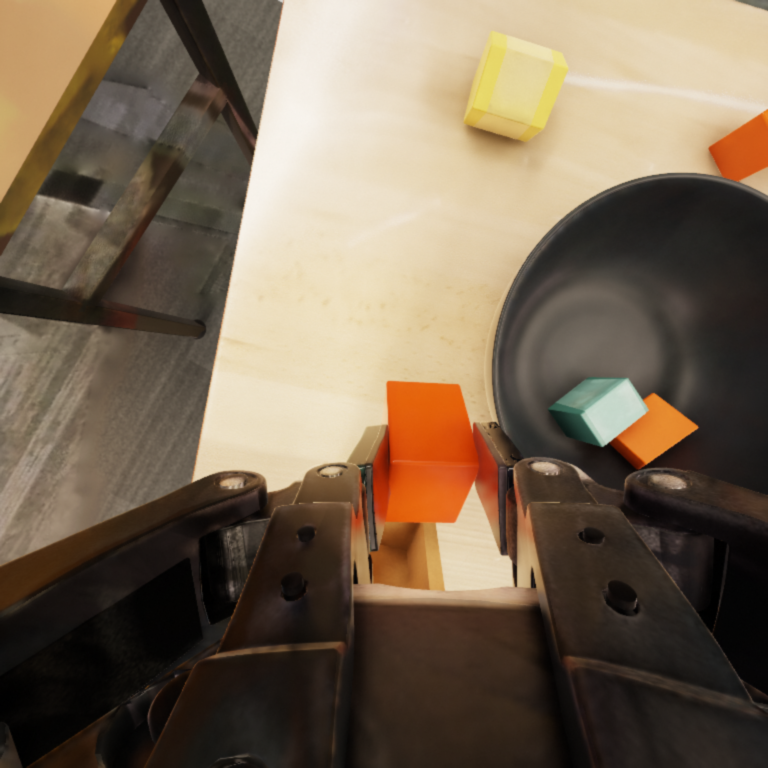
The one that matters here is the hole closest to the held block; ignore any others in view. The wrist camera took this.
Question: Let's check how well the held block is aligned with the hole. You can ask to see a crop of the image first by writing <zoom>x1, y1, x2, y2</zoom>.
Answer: <zoom>210, 400, 550, 740</zoom>
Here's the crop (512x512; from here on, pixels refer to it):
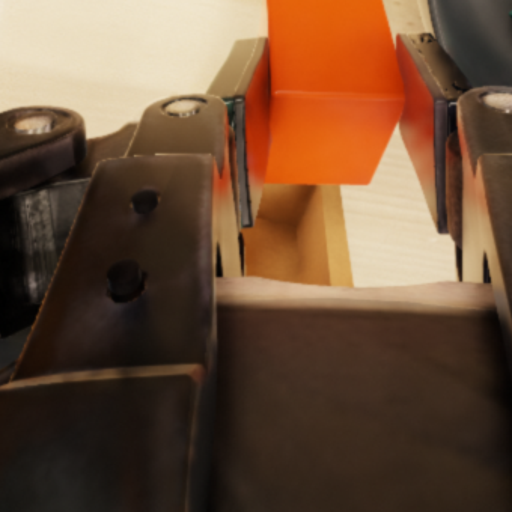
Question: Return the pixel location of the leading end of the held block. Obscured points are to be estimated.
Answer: (307, 119)
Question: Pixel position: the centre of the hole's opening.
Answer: (273, 219)
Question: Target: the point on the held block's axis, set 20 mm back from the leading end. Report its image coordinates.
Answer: (319, 72)
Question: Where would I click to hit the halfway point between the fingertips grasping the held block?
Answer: (331, 83)
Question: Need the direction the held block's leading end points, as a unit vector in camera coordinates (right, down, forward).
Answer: [-0.08, 0.74, 0.67]
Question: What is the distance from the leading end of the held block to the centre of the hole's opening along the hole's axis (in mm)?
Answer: 26.0
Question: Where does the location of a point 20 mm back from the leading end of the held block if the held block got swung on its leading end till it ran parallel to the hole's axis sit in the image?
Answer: (334, 58)
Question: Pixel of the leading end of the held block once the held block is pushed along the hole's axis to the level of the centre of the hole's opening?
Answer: (276, 189)
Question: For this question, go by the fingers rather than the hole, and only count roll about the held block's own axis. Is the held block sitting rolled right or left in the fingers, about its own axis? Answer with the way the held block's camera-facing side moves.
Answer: right
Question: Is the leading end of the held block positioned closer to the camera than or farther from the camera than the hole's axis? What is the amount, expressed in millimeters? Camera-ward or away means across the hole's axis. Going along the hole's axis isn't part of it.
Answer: 10.4 mm farther
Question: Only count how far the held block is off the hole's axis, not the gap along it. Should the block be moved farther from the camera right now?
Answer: No
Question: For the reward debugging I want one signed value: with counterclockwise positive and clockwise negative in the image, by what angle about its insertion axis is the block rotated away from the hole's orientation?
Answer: 6.2°
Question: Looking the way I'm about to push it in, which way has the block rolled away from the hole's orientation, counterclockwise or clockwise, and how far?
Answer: Counterclockwise, 6.2°.
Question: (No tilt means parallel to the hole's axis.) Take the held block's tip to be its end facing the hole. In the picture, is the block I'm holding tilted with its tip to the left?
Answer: No
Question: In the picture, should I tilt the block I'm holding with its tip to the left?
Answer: Yes
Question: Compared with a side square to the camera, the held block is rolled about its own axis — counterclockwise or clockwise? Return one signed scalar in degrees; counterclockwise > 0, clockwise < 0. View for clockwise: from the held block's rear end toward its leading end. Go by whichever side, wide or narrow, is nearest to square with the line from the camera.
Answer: 17.0
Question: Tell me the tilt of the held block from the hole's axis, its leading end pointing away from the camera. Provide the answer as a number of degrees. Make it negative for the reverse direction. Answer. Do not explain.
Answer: 20.5
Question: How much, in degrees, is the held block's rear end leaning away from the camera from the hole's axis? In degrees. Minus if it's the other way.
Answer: -20.5
